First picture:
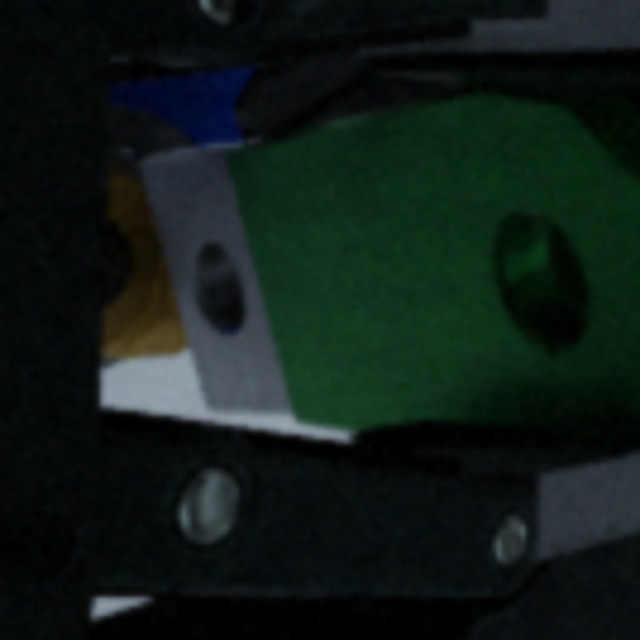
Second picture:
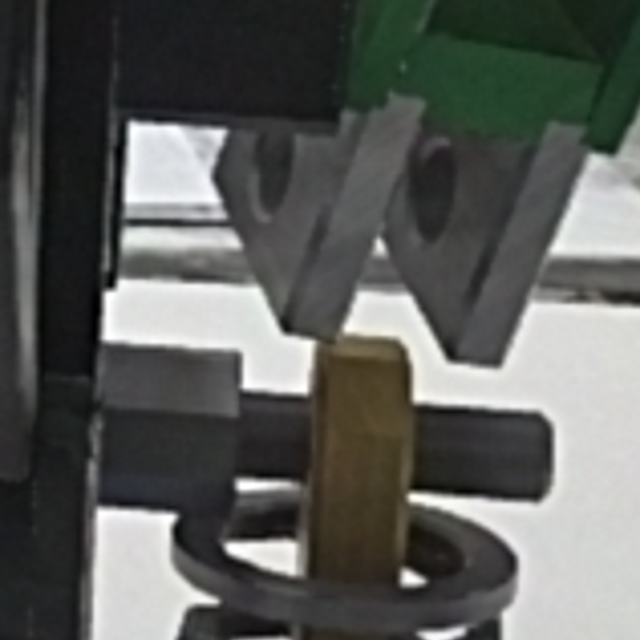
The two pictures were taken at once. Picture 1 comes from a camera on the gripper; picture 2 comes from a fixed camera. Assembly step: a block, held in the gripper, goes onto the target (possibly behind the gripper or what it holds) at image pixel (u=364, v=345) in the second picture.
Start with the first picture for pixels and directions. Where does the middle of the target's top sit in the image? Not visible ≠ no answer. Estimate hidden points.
x=201, y=281

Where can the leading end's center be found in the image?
x=278, y=262

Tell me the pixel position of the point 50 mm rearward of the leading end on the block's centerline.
x=575, y=248

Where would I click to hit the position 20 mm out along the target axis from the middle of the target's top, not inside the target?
x=351, y=324

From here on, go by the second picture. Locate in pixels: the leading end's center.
x=348, y=274

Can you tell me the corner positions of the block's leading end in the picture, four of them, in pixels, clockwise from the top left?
x=204, y=181, x=412, y=216, x=505, y=377, x=276, y=339

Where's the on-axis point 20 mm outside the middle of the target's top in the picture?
x=377, y=119

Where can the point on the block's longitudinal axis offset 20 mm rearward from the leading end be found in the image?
x=425, y=70

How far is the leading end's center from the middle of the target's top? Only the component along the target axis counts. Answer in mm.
7.1 mm

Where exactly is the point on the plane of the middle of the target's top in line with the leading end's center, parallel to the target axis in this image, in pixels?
x=343, y=354

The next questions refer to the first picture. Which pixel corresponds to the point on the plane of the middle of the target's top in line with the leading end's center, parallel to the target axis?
x=226, y=248

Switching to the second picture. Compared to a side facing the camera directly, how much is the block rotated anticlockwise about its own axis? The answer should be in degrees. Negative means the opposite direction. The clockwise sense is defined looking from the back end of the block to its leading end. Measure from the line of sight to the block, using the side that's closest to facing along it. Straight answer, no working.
25

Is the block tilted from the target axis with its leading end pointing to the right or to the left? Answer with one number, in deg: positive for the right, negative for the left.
-15

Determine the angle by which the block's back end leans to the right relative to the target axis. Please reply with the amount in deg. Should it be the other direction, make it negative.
15

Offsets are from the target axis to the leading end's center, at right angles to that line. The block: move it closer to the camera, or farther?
Farther

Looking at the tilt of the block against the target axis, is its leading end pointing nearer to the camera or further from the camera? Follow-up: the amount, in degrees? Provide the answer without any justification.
Further, 13°
